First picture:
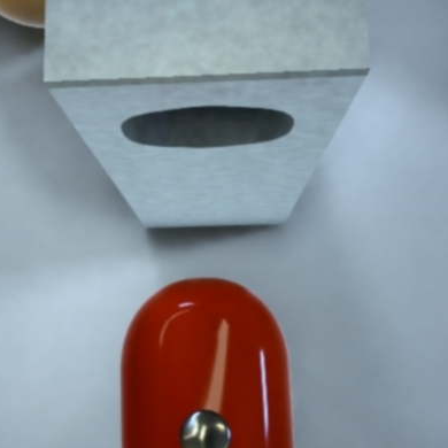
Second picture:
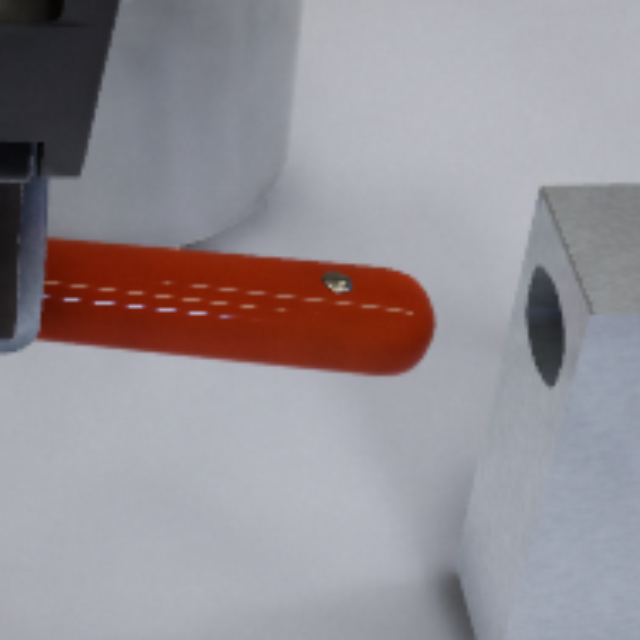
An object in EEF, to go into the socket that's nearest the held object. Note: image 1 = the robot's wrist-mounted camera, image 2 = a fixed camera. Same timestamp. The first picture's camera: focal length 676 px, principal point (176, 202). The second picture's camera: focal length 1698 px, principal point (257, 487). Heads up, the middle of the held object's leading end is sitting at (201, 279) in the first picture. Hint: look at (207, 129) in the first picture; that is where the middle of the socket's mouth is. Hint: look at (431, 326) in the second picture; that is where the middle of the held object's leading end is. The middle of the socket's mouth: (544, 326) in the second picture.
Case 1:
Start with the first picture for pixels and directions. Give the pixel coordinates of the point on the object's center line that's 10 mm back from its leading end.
(204, 371)

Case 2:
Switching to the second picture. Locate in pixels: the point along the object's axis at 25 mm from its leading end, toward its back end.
(272, 312)

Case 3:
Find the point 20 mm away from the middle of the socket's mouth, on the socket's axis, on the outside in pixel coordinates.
(416, 329)

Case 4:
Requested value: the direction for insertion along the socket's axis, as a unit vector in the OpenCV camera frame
[0.99, -0.04, 0.13]

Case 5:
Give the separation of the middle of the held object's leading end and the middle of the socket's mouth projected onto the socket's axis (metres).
0.017

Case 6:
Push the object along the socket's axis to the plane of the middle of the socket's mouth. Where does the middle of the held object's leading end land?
(542, 323)

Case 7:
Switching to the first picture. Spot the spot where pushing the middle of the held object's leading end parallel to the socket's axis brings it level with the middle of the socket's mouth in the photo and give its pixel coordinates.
(197, 130)

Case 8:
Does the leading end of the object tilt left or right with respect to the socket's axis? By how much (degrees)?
1 deg left

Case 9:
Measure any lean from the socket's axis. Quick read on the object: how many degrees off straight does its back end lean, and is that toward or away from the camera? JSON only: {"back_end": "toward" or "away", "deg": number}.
{"back_end": "toward", "deg": 9}

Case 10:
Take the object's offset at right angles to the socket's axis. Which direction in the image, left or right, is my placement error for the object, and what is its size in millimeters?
Left, 1 mm

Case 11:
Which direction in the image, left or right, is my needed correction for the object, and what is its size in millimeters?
Right, 1 mm

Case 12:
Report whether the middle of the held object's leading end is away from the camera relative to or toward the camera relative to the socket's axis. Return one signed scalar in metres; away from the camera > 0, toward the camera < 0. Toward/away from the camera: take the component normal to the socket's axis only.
0.000

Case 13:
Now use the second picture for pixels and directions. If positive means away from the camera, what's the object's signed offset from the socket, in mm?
+1 mm

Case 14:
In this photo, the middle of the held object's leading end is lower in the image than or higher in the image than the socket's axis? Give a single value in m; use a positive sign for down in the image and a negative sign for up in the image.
0.000
